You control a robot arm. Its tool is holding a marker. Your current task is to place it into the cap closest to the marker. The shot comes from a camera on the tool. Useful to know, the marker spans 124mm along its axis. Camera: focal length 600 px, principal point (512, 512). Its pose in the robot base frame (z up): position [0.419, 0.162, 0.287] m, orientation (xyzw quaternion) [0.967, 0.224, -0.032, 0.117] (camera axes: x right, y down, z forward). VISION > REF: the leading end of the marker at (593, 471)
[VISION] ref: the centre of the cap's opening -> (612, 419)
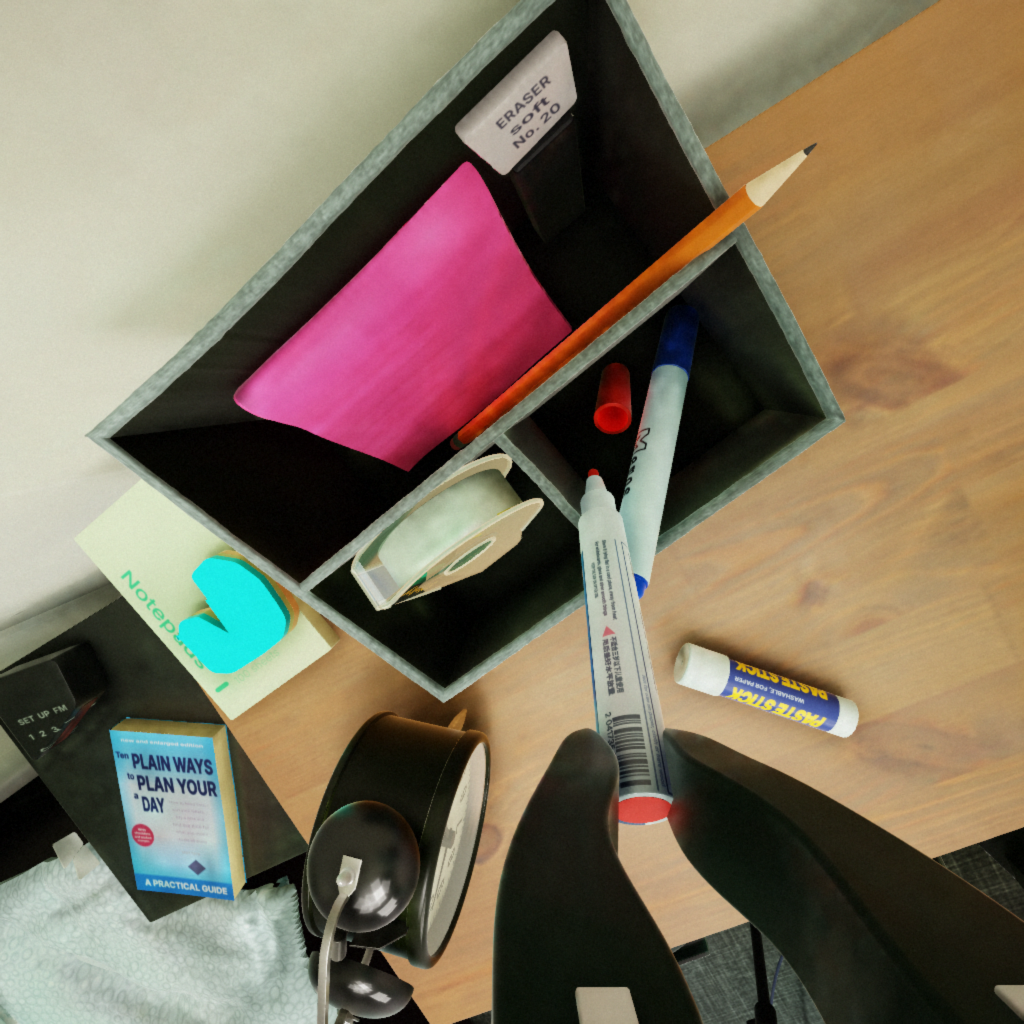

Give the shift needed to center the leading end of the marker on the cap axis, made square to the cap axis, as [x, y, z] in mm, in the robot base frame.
[3.9, 5.7, 2.5]

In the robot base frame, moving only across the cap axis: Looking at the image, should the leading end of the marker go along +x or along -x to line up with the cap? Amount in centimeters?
+x, 0.4 cm

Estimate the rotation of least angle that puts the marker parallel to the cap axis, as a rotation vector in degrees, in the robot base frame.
[5, -6, -4]

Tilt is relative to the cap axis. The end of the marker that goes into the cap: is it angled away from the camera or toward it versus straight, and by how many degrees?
Away from the camera, 2°

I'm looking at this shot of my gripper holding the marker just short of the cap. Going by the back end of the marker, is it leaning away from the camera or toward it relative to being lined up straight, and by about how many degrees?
Toward the camera, 2°

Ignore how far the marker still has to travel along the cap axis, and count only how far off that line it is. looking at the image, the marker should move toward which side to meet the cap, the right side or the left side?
the right side

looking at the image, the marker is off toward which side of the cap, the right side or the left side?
the left side

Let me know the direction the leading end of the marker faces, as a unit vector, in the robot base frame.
[-0.28, 0.39, -0.88]

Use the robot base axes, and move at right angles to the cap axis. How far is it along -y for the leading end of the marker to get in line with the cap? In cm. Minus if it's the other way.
-0.6

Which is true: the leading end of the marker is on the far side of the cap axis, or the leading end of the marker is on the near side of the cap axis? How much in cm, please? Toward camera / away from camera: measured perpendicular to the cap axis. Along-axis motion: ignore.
far side, 0.4 cm

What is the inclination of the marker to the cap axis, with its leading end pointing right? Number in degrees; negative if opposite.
-8

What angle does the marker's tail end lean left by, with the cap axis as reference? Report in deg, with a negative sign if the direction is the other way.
-8

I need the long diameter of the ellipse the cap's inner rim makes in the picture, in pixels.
31 px

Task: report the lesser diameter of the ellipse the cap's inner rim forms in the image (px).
25 px

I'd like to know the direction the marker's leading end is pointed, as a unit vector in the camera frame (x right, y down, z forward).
[0.02, -0.65, 0.76]

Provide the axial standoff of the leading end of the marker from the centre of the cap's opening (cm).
2.9 cm

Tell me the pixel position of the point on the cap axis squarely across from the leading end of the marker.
(609, 463)

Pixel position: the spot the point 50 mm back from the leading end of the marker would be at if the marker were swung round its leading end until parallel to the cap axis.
(583, 570)

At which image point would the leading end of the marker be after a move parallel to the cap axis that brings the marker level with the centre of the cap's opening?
(597, 427)
